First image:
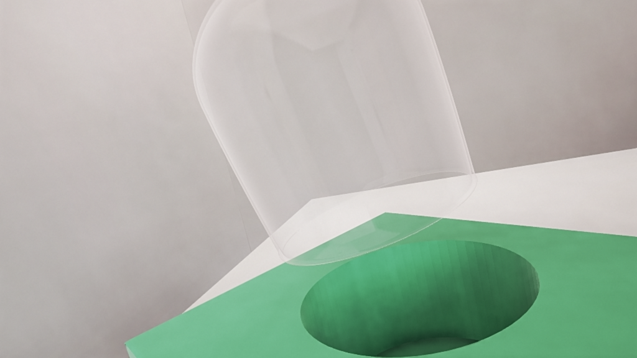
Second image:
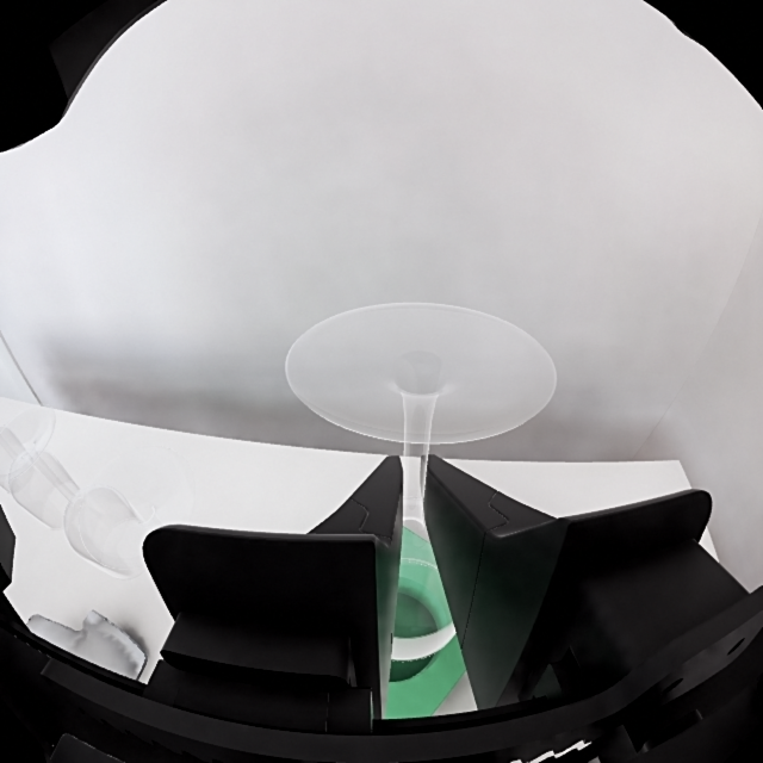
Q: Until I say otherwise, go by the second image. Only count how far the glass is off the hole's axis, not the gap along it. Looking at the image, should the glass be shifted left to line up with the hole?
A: Yes
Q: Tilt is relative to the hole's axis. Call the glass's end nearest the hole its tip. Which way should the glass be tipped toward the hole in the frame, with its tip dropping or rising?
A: rising
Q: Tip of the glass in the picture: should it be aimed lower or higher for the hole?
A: higher
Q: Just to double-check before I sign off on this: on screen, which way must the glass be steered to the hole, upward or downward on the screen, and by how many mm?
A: Downward, 6.5 mm
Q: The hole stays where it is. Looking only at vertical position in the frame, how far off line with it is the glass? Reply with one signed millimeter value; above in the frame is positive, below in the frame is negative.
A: +6.5 mm
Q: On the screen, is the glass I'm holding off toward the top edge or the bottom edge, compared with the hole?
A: top
